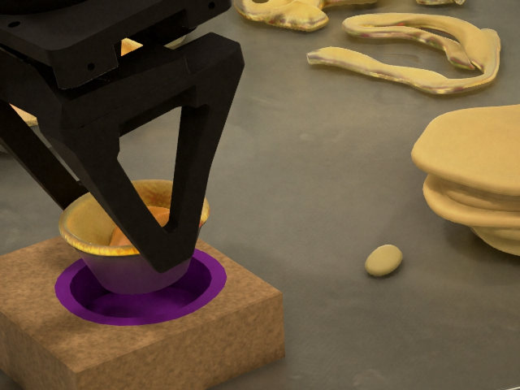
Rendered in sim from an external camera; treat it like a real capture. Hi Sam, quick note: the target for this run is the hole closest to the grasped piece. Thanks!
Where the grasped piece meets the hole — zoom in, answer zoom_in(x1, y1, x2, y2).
zoom_in(20, 130, 280, 390)
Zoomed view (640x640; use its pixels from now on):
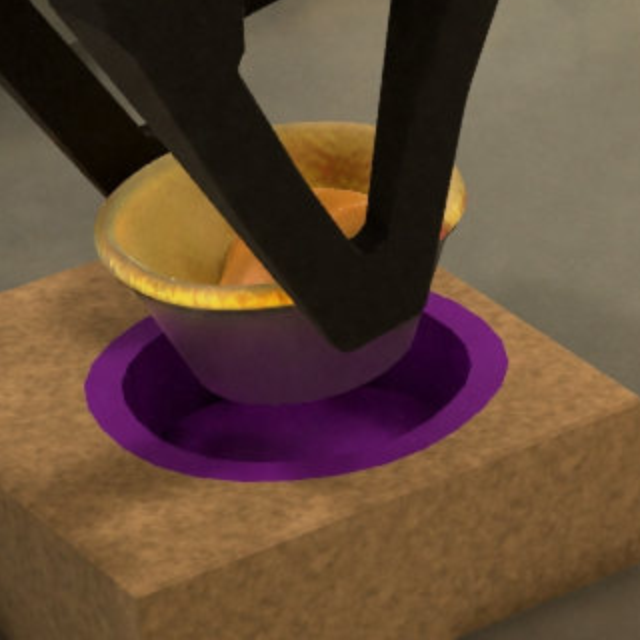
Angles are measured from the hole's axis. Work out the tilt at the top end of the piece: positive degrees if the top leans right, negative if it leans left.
-5°
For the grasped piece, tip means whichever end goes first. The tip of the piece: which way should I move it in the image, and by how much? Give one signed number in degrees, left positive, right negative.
5°
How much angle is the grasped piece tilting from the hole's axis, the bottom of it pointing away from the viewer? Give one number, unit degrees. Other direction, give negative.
-1
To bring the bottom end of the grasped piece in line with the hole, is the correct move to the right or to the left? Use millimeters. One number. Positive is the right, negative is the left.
-1
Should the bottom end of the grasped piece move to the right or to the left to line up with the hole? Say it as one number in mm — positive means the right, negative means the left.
-1
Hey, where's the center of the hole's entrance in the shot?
[296, 375]
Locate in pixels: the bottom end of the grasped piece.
[305, 356]
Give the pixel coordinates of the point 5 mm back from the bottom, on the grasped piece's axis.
[299, 325]
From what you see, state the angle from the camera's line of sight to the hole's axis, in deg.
61
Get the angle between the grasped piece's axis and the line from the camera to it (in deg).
62
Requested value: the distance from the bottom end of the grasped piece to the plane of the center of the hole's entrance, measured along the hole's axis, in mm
3
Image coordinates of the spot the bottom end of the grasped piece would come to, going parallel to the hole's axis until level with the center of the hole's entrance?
[306, 373]
